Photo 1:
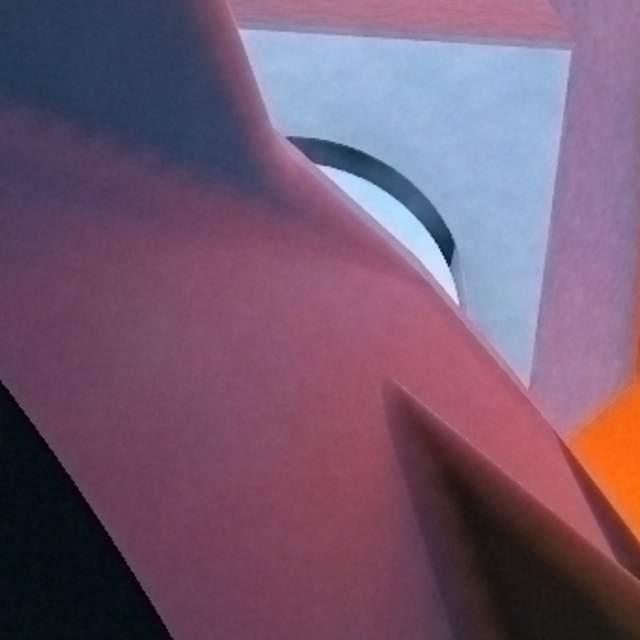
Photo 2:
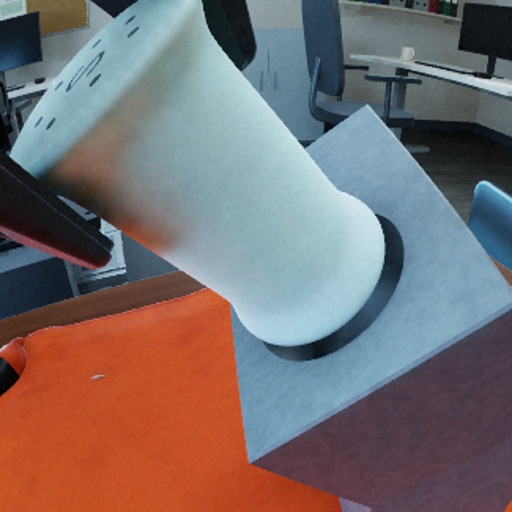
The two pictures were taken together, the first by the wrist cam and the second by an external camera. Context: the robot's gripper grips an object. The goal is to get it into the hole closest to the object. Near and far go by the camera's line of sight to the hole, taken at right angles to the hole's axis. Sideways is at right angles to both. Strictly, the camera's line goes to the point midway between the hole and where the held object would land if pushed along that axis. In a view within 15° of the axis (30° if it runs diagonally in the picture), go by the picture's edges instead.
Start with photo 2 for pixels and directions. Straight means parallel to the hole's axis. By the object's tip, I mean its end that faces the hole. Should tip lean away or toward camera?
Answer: toward

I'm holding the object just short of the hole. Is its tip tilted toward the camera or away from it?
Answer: Away from the camera.

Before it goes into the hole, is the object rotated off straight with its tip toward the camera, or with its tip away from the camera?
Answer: It's rotated with its tip away from the camera.
